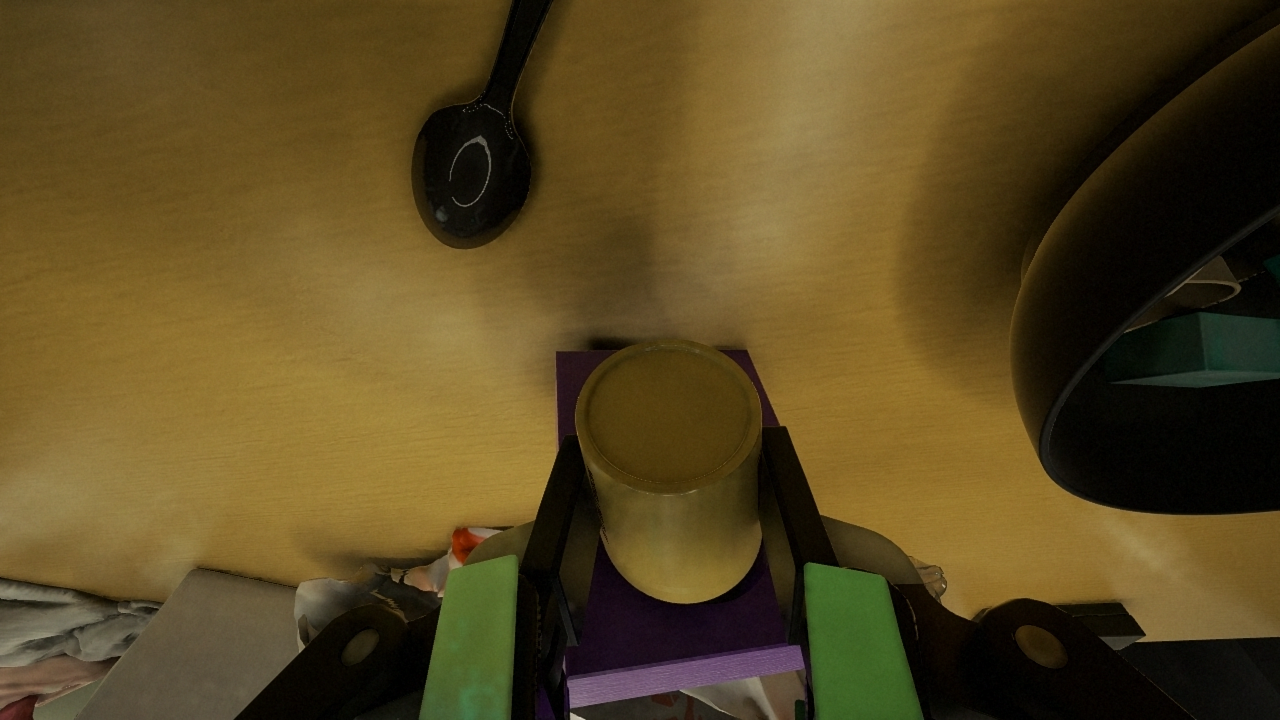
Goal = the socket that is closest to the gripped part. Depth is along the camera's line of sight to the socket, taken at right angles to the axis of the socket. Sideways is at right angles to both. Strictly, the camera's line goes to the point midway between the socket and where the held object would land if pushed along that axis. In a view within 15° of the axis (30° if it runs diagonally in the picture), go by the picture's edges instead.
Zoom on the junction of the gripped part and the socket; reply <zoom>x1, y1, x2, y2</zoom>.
<zoom>350, 260, 810, 720</zoom>
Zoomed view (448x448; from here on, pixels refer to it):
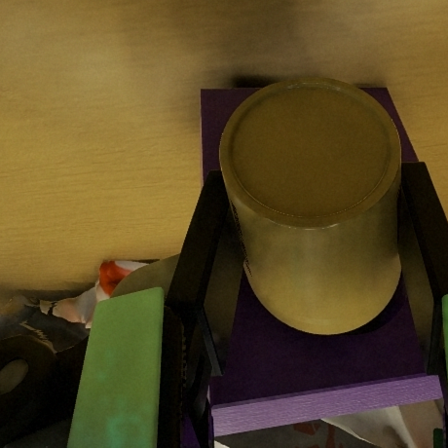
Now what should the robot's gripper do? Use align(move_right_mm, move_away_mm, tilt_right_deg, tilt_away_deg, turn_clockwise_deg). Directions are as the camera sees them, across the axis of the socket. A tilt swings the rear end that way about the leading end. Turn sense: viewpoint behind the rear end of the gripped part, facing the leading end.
align(4.6, 8.2, 12, 8, 0)
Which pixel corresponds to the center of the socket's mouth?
(336, 249)
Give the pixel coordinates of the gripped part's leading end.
(320, 246)
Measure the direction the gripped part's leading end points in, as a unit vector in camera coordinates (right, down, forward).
[0.12, 0.68, 0.73]
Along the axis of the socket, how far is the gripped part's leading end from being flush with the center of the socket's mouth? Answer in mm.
12.1 mm
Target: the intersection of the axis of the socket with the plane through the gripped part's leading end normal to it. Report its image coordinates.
(345, 231)
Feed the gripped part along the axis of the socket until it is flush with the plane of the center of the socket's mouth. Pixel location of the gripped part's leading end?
(312, 263)
